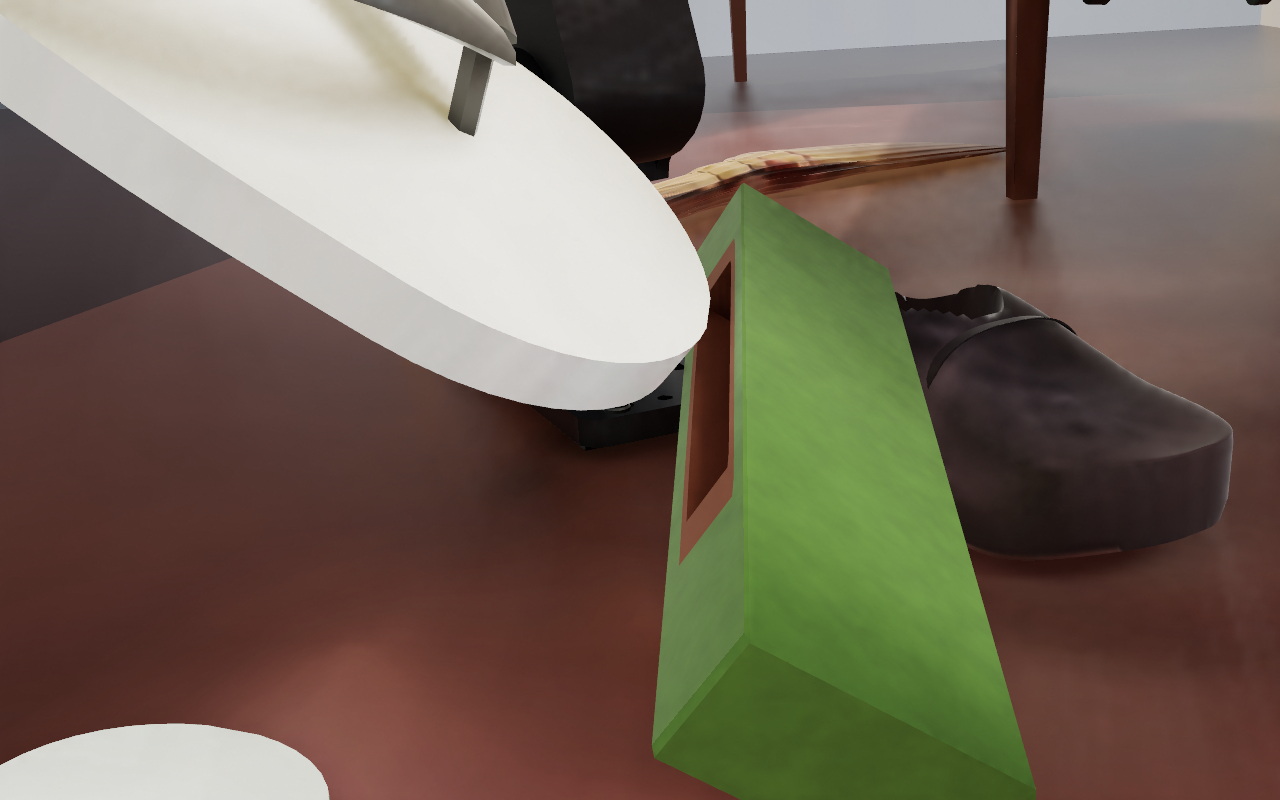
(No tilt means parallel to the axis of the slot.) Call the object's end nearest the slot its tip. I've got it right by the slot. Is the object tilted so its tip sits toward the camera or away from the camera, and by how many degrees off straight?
Tip away from the camera, 3°

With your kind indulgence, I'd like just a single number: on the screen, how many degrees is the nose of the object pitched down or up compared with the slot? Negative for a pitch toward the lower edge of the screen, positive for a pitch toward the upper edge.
-3°

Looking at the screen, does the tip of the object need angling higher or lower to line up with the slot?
Higher

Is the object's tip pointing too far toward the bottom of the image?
Yes

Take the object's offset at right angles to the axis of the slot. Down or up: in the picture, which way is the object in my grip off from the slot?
up

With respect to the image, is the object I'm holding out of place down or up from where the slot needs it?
up

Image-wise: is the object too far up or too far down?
Too far up

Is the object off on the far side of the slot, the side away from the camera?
Yes

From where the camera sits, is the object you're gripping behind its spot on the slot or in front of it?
Behind

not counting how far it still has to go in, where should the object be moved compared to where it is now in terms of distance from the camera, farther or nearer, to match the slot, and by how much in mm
nearer, 8.3 mm
